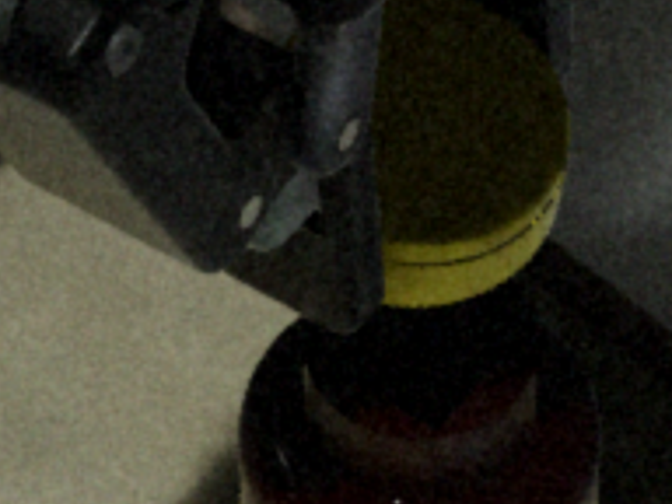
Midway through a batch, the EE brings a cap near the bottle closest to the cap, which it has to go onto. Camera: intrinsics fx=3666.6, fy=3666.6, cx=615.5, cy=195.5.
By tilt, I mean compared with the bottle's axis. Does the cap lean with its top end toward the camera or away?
toward
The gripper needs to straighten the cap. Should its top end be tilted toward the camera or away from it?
away
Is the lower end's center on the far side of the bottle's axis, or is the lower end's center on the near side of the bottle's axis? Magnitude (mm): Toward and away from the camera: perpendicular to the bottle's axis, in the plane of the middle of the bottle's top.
far side, 3.1 mm
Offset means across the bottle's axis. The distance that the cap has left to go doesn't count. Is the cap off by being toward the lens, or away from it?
Away from the lens, 3.1 mm.
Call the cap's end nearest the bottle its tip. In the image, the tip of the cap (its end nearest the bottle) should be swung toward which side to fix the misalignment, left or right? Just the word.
right
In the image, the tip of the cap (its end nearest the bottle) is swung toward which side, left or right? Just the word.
left
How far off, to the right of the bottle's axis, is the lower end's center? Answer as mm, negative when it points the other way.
-2.3
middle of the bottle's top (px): [421, 341]
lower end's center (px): [405, 172]
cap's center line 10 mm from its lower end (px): [413, 131]
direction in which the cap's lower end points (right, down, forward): [-0.15, 0.52, 0.84]
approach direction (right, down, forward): [-0.05, 0.61, 0.79]
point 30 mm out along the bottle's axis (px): [422, 207]
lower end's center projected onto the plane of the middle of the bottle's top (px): [404, 322]
